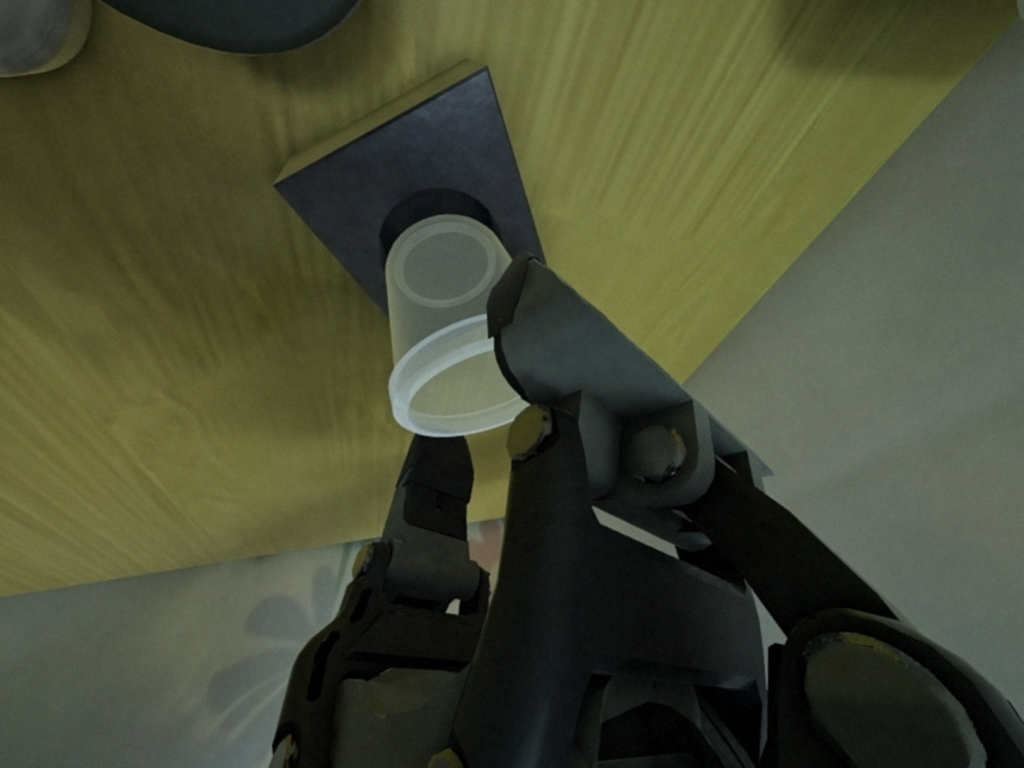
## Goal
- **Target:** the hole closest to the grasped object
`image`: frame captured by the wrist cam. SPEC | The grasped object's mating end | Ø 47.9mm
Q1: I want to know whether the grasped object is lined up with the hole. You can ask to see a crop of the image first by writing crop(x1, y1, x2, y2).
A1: crop(250, 130, 580, 460)
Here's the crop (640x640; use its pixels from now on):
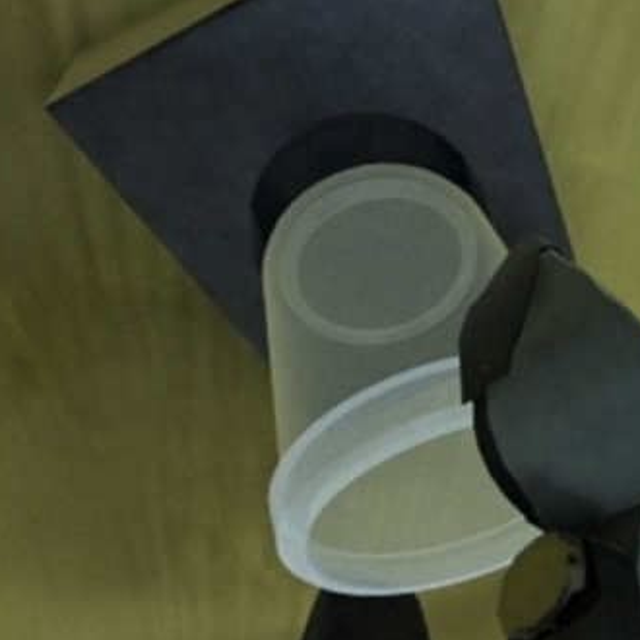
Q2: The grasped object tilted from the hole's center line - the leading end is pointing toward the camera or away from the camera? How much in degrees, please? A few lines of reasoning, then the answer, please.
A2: If it were straight, the grasped object would be seen about 28° from end-on
It's seen about 42° from end-on
Its back end leans 42 - 28 = 14° away from the camera, so its leading end points toward the camera
So: Toward, 14°
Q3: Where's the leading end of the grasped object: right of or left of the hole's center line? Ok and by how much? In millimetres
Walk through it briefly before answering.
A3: Leading end at x=380, y=264, hole at x=376, y=244
Gap along the axis ≈ 8.8 mm
Pushed straight in, it lands at x=374, y=244
Its miss has a component of 1.8 px left
Scale that way ≈ 4.89 px/mm
Offset = 1.8 / 4.89 = 0.4 mm
So: Left, 0.4 mm
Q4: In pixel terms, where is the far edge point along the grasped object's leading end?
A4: x=400, y=338
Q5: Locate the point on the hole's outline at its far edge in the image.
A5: x=404, y=342
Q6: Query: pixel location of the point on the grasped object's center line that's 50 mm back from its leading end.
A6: x=455, y=475
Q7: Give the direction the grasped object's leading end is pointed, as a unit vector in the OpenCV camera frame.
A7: [-0.33, -0.84, 0.43]
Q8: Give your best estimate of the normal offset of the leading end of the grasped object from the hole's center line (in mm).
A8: 0.4 mm
